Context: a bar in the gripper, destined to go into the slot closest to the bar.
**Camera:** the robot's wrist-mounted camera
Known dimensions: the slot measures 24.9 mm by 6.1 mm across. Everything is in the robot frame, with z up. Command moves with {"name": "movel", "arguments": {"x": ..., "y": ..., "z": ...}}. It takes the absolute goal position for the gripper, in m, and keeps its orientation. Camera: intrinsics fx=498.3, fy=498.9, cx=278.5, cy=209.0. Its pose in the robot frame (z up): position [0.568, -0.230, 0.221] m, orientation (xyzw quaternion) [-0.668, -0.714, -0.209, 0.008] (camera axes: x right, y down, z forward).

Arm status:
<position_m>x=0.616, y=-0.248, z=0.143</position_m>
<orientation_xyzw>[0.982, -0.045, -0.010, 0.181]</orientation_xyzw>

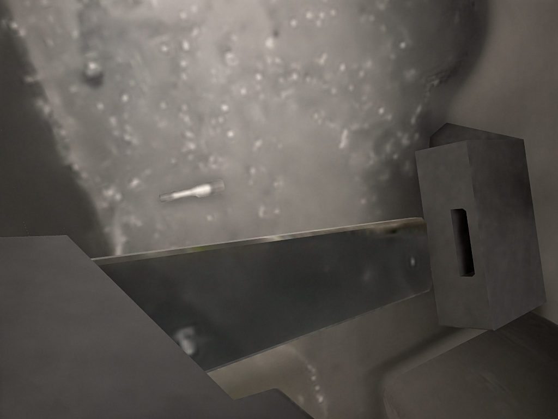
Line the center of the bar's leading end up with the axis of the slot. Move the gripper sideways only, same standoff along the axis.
{"name": "movel", "arguments": {"x": 0.619, "y": -0.250, "z": 0.139}}
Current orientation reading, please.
[0.982, -0.045, -0.010, 0.181]
